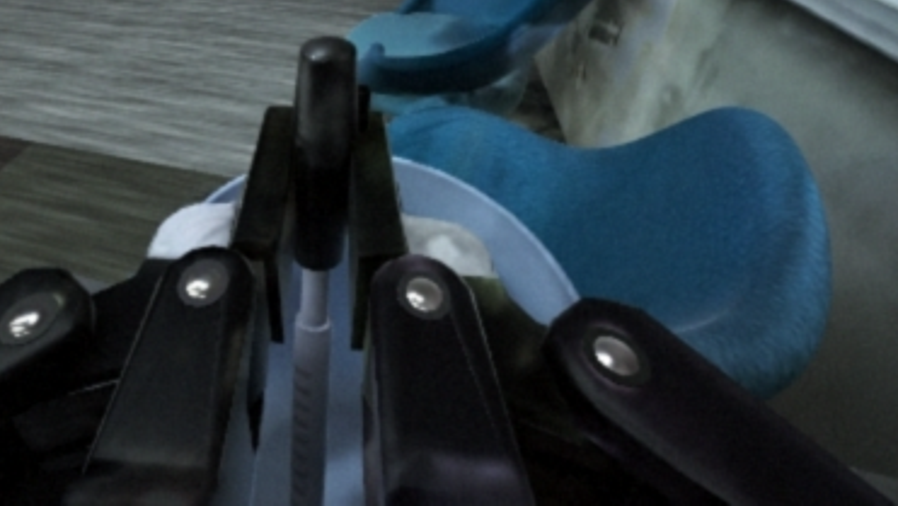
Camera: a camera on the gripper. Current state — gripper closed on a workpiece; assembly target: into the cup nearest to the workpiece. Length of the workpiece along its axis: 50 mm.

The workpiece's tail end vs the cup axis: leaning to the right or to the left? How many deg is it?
Right, 1°
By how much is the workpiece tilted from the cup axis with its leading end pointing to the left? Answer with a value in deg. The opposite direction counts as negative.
1
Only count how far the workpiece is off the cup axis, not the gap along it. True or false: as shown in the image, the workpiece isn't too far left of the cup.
False
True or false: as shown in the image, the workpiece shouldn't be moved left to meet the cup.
True
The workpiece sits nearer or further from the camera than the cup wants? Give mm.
Further, 8.0 mm.
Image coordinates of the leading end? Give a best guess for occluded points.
x=318, y=248
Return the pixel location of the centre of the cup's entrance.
x=359, y=292
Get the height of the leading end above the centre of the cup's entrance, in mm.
2.5 mm
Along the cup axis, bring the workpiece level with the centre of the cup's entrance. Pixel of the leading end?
x=317, y=255
